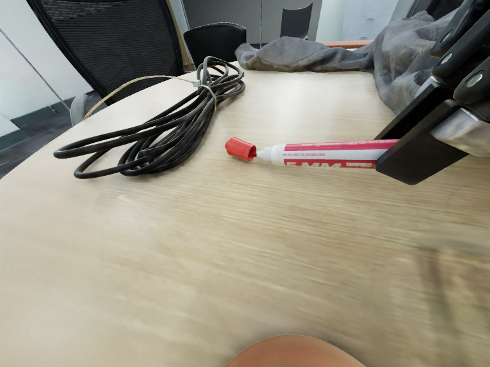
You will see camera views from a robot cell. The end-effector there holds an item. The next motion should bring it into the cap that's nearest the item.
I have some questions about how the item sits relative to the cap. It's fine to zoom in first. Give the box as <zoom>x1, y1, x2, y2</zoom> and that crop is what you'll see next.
<zoom>210, 100, 310, 200</zoom>
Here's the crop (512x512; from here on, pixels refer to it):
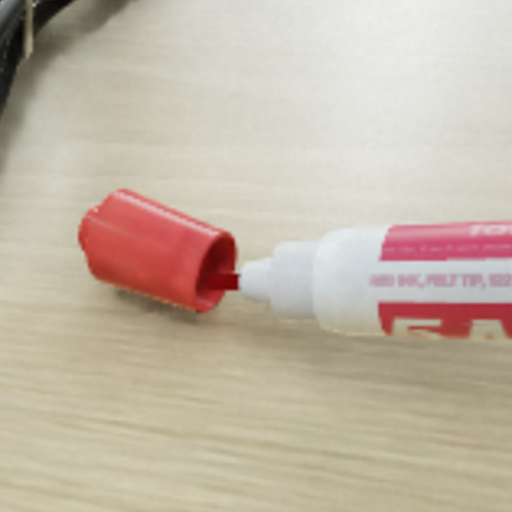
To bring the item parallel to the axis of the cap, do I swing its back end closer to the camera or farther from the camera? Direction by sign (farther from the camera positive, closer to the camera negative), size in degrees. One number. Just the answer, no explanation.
2
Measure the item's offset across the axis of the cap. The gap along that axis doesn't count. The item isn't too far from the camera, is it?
No, it isn't.
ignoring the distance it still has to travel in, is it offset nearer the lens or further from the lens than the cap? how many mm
nearer the lens, 7.8 mm
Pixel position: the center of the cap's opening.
(215, 273)
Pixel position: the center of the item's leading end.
(210, 282)
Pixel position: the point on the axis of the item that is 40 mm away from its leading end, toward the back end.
(454, 281)
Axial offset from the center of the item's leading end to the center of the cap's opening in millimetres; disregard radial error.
3.7 mm
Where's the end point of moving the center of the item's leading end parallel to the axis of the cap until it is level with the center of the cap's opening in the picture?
(193, 275)
